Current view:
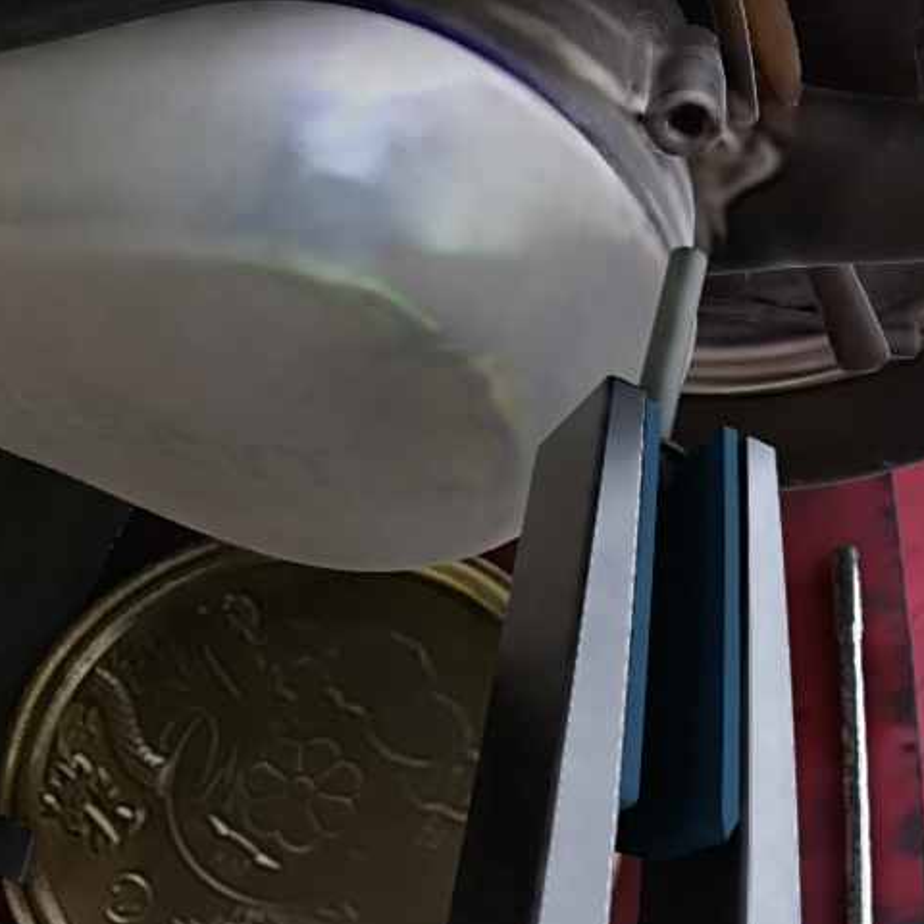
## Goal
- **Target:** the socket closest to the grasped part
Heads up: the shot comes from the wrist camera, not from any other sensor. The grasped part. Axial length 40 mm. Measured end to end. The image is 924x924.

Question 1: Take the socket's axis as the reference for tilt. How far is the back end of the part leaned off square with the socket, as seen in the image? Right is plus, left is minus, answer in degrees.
-7°
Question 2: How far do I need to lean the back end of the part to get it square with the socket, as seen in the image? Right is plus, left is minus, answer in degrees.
7°
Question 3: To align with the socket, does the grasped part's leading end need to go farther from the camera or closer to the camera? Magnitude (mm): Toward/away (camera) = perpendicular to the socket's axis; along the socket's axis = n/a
2 mm closer
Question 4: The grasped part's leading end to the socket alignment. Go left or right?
Left
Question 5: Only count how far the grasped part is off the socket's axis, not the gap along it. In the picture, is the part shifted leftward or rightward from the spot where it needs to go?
It's shifted rightward.
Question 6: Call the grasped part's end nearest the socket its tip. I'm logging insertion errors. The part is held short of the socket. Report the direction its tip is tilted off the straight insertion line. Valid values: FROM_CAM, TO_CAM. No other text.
TO_CAM
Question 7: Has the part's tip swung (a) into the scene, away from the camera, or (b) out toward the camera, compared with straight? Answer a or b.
b
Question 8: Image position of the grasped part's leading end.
(688, 255)
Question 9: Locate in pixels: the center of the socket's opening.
(684, 125)
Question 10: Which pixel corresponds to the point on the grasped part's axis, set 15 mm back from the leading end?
(671, 336)
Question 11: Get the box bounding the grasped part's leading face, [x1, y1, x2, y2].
[670, 243, 707, 266]
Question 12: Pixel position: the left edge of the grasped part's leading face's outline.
(670, 252)
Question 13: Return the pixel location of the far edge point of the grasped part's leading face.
(688, 266)
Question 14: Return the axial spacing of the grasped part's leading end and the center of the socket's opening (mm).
33
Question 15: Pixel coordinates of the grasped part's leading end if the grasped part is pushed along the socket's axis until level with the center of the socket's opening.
(695, 137)
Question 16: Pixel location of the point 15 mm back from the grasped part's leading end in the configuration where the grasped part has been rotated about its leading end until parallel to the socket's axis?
(684, 322)
